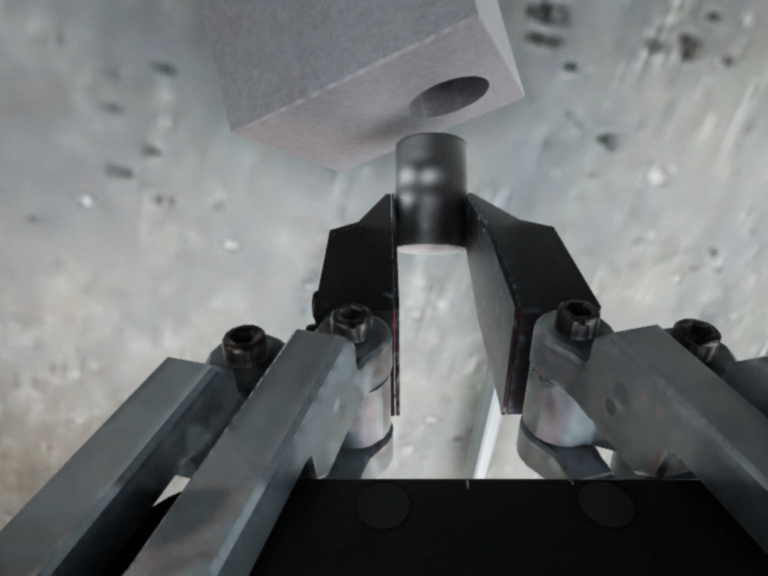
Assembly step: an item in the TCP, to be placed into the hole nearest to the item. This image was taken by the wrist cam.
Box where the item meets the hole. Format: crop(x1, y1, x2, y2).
crop(270, 0, 580, 310)
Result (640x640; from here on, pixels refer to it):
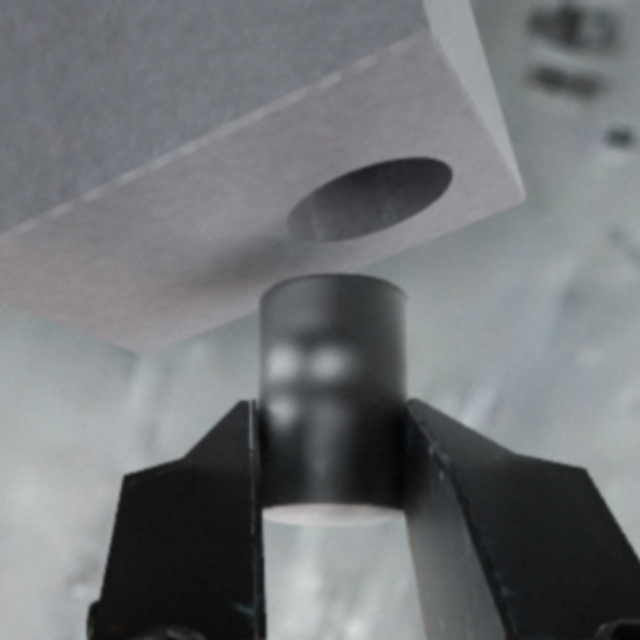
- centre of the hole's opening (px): (368, 202)
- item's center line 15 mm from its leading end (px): (332, 427)
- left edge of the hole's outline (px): (286, 229)
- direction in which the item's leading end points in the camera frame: [0.02, -1.00, 0.07]
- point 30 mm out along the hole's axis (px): (441, 464)
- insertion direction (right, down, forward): [-0.25, -0.96, 0.09]
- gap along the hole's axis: 7.2 mm
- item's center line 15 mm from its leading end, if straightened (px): (367, 422)
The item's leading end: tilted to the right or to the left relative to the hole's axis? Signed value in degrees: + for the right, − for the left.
+15
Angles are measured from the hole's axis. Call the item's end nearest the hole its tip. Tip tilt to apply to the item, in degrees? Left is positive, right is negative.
+15°
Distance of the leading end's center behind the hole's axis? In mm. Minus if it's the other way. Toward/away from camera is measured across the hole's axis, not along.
+5.3
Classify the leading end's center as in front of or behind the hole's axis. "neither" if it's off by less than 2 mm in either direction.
behind
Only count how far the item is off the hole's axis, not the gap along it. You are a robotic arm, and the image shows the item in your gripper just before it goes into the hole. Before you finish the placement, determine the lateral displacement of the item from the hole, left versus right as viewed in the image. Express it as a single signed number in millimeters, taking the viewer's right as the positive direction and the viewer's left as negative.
-6.5 mm
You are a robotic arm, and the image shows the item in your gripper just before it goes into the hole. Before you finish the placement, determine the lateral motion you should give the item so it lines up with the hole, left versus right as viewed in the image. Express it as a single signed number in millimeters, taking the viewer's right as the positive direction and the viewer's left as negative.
+6.5 mm
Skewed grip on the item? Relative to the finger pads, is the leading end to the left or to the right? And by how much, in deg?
right, 2°
